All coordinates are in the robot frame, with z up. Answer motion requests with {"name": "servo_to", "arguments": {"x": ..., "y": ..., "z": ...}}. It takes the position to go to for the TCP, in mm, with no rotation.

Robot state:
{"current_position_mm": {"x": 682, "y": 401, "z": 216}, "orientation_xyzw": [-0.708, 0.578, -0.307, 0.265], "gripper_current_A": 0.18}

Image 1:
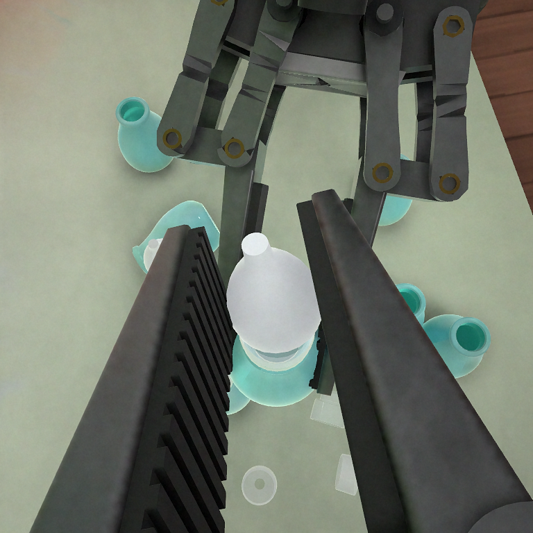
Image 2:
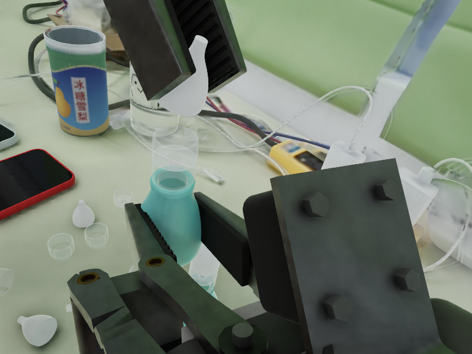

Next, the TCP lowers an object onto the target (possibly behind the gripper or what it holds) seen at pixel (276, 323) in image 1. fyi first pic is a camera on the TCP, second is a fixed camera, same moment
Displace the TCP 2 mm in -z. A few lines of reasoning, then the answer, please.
Now at {"x": 682, "y": 401, "z": 216}
Move by {"x": 0, "y": 0, "z": -2}
x: 682 + 0 = 682
y: 401 + 0 = 401
z: 216 - 2 = 214
=> {"name": "servo_to", "arguments": {"x": 682, "y": 401, "z": 214}}
